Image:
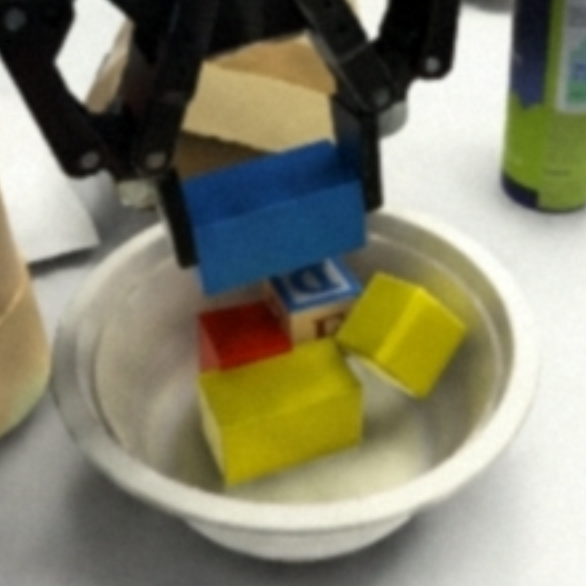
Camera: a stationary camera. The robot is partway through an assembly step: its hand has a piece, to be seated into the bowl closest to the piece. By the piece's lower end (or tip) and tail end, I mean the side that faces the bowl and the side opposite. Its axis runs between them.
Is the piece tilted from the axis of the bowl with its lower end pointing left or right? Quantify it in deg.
Right, 2°

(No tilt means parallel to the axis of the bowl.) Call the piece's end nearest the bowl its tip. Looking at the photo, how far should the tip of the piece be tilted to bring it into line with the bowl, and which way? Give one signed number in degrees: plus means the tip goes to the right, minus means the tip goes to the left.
-2°

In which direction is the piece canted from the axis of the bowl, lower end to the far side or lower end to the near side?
Far side

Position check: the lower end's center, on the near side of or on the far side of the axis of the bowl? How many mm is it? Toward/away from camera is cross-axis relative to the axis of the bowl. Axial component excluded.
Far side, 36.6 mm

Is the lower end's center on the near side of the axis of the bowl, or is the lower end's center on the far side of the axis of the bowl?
Far side

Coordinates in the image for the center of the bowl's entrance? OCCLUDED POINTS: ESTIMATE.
[294, 325]

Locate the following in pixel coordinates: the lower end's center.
[273, 248]

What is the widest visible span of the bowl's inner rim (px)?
437 px

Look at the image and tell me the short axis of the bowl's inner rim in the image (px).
298 px

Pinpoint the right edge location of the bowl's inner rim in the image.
[509, 315]

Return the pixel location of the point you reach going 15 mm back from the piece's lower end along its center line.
[269, 214]

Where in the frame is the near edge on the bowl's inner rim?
[301, 503]

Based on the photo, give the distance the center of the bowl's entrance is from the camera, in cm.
27.8 cm

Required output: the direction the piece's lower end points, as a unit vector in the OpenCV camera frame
[0.23, 0.70, 0.68]

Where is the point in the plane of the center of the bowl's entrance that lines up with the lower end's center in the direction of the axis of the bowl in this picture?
[273, 256]
